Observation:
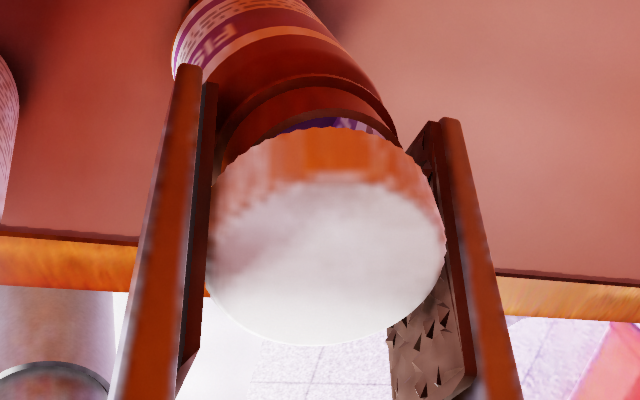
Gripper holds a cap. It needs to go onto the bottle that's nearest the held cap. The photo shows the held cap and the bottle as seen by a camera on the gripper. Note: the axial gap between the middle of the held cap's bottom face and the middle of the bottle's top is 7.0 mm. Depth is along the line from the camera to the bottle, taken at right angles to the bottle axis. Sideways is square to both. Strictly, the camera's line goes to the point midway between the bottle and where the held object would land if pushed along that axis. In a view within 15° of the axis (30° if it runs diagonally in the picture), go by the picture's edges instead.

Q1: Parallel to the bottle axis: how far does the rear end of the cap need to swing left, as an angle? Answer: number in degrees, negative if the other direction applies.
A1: -12

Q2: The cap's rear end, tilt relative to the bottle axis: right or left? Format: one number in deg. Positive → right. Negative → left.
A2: -12

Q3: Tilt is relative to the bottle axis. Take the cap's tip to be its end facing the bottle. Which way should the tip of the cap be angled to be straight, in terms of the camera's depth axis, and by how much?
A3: Away from the camera, 5°

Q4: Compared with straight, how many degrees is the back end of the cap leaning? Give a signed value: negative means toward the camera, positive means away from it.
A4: +5°

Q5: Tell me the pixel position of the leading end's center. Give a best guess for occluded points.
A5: (318, 222)

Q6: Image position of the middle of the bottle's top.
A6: (321, 193)

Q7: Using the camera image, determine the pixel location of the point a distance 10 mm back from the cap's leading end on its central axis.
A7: (326, 266)

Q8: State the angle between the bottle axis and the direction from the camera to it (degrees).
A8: 34°

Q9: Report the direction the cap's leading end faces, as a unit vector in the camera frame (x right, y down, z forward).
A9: [-0.11, -0.64, 0.76]

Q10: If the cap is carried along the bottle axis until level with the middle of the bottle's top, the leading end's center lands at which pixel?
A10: (308, 200)

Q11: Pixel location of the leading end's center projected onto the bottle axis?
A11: (333, 215)
